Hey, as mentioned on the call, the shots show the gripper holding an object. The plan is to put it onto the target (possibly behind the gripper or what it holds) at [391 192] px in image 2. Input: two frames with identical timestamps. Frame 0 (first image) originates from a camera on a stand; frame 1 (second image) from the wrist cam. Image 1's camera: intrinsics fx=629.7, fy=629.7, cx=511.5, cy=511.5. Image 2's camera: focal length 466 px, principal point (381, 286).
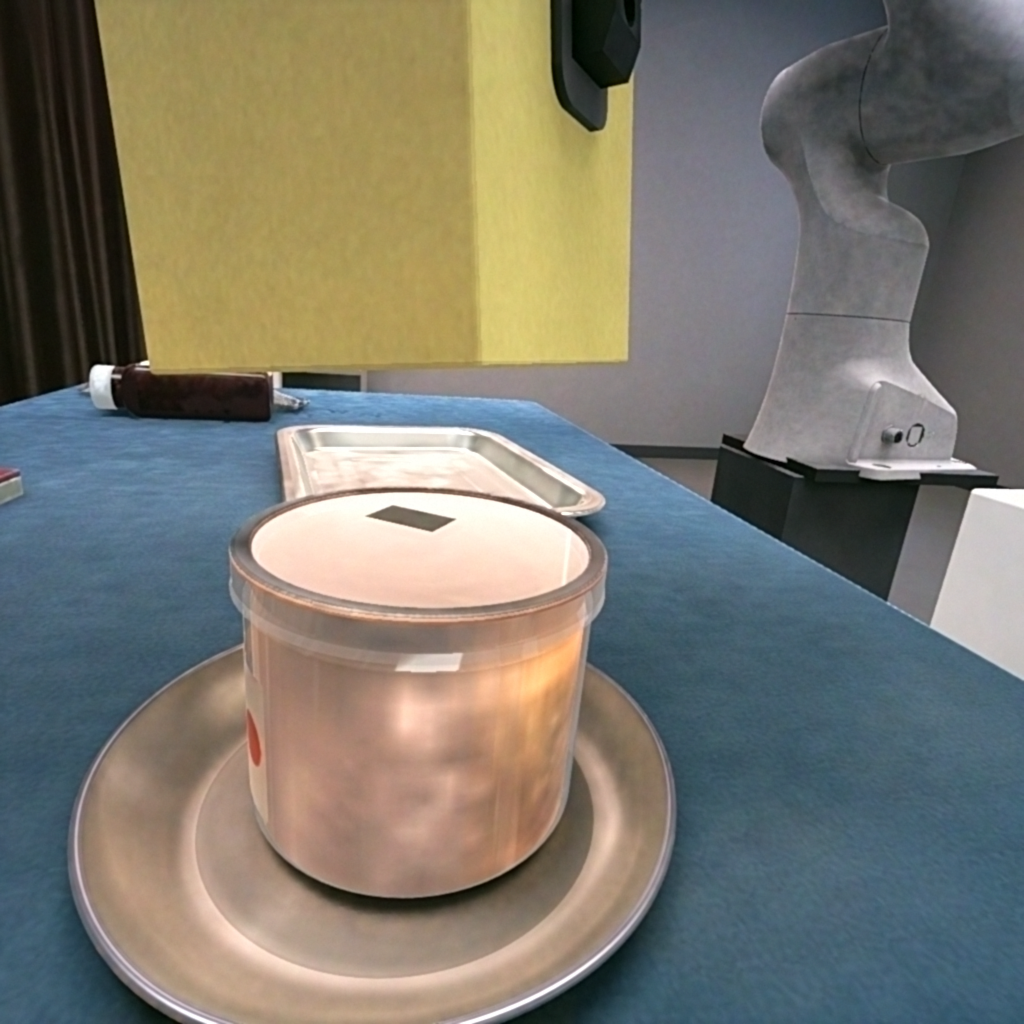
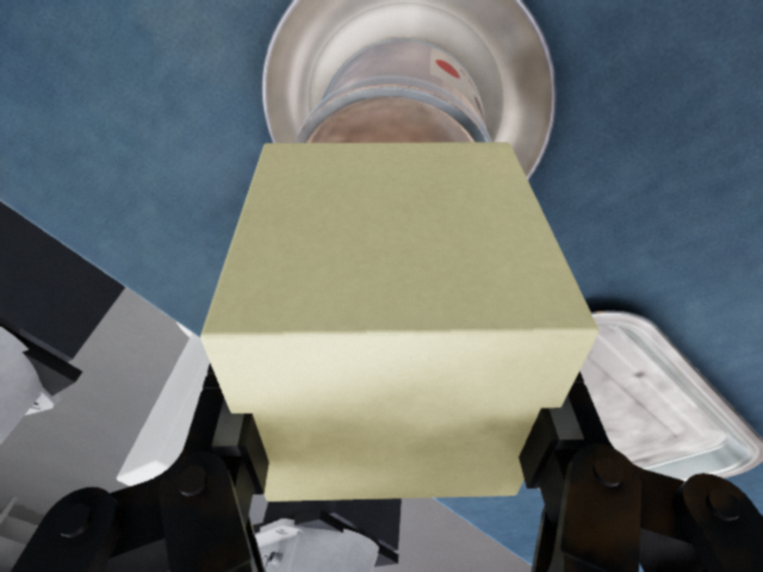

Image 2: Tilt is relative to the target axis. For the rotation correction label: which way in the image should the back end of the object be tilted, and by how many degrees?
Left, 7°
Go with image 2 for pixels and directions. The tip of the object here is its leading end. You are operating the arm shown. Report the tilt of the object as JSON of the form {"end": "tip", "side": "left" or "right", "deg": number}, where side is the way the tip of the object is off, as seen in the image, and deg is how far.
{"end": "tip", "side": "left", "deg": 7}
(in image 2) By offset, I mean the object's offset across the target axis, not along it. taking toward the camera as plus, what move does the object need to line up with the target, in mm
-4.6 mm
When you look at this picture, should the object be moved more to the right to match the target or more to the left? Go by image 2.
left
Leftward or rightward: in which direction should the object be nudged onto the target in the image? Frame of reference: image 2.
Leftward
